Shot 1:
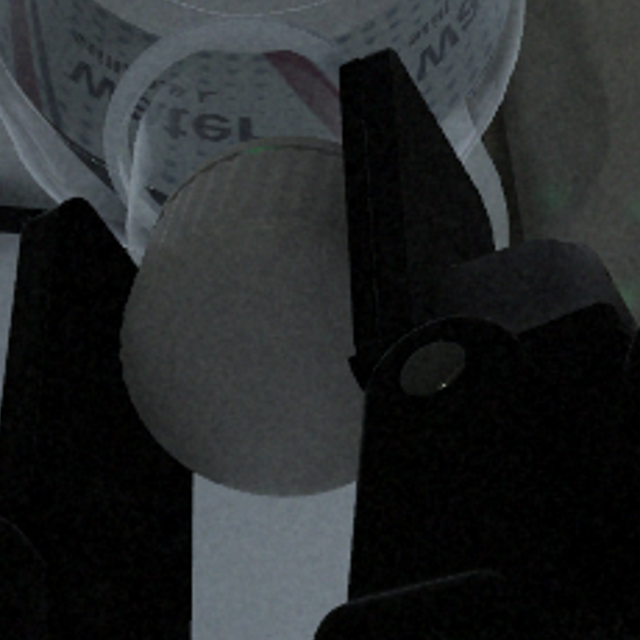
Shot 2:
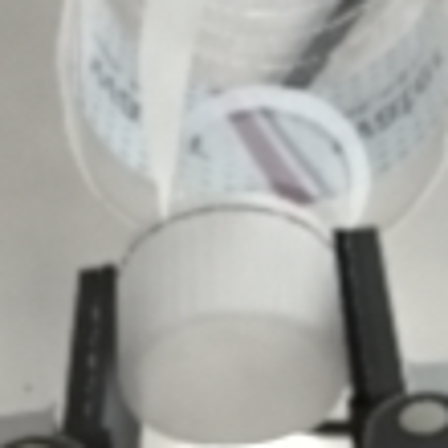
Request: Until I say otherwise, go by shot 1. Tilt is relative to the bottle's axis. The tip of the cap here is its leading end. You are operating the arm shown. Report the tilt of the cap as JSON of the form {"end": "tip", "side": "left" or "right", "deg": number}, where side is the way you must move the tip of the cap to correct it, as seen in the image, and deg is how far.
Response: {"end": "tip", "side": "left", "deg": 6.5}
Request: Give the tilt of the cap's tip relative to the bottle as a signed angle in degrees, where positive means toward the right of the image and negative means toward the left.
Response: +6.5°
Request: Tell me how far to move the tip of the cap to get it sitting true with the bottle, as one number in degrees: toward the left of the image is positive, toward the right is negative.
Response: 6.5°
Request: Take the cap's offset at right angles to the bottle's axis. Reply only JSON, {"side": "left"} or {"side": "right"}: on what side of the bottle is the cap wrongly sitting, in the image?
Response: {"side": "right"}
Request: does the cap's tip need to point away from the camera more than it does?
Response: no
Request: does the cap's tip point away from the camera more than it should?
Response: yes
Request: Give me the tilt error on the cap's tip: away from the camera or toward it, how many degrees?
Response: Away from the camera, 9.5°
